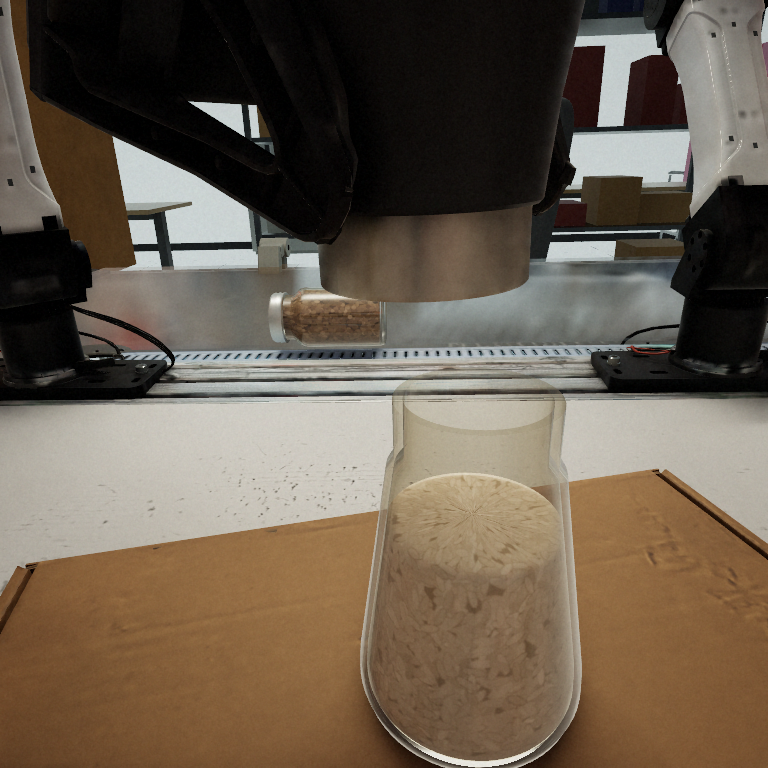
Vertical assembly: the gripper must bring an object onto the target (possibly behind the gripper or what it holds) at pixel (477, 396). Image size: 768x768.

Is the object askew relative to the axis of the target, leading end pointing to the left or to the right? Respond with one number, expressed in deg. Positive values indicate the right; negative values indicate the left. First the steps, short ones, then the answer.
Leading end at (423, 278)
50 mm back along its center line: (418, 23)
If it were straight, that would be at (422, 23)
The difference has a component of 4.3 px to the left
At about 5.12 px/mm, that's 4.3 / 5.12 = 0.8 mm
Its upper end leans asin(0.8 / 50) = 1° that way, so its leading end points to the right
Final answer: 1

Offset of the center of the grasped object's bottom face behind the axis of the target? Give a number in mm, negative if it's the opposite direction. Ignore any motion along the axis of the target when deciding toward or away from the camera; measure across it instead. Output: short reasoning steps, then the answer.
Leading end at (423, 278), target at (477, 396)
Gap along the axis ≈ 26.7 mm
Pushed straight on, it lands at (423, 386)
Its miss has a component of 8.9 px away from the viewer
Scale that way ≈ 1.59 px/mm
Offset = 8.9 / 1.59 = 5.6 mm
Final answer: 5.6

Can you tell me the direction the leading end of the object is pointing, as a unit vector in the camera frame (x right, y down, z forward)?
[0.04, 0.93, 0.37]
